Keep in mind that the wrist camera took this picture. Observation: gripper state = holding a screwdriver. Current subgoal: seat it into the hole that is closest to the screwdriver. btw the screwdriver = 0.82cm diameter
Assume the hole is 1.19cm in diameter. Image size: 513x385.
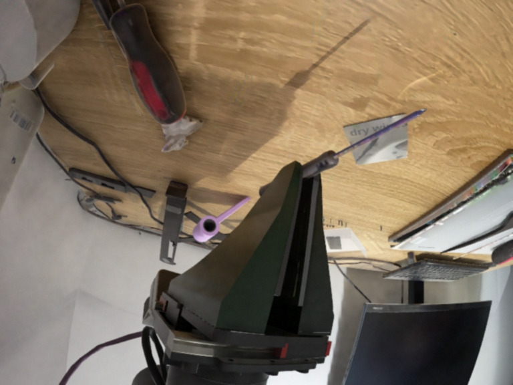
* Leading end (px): [263, 193]
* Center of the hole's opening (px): [209, 225]
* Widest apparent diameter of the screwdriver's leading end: 13 px
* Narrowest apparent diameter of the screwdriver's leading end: 10 px
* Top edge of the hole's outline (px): [210, 220]
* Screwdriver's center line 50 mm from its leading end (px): [322, 163]
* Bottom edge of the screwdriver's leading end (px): [263, 199]
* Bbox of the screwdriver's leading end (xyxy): [258, 187, 269, 199]
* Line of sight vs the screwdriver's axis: 38°
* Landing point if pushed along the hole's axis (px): [210, 234]
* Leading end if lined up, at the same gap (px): [261, 178]

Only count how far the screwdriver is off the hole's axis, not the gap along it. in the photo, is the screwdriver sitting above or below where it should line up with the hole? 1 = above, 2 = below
2

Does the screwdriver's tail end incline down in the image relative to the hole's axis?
Yes

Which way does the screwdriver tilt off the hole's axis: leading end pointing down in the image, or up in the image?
Up

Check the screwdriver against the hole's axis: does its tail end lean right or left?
Right

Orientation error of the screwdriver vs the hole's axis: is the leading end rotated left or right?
Left
